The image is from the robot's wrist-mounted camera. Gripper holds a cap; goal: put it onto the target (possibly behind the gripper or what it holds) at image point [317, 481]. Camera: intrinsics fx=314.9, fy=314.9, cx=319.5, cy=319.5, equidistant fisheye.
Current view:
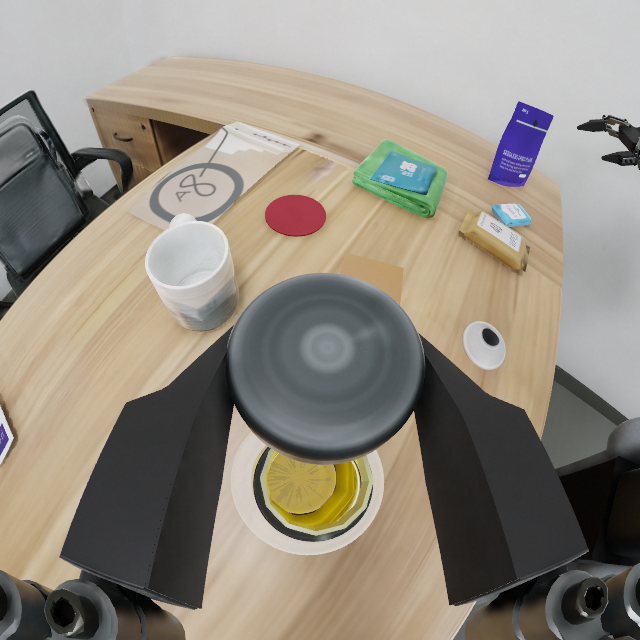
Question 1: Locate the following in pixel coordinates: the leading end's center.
(324, 373)

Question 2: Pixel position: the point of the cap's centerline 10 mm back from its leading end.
(326, 355)

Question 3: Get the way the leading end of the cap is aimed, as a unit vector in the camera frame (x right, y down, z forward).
[-0.04, 0.51, 0.86]

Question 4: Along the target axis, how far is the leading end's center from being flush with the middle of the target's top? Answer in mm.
Can't tell exactly when looking along the axis: roughly 31 to 42 mm. A look from the side would help.

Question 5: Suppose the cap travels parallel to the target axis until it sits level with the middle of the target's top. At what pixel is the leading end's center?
(312, 406)

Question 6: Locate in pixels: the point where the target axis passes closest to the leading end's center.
(332, 483)

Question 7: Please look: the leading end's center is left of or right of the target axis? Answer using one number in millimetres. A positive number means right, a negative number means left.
-1.7

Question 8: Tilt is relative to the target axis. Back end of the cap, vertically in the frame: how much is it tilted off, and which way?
2°, up

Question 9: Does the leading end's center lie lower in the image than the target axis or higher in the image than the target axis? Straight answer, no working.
higher

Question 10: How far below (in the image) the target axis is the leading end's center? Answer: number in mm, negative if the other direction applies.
-24.4
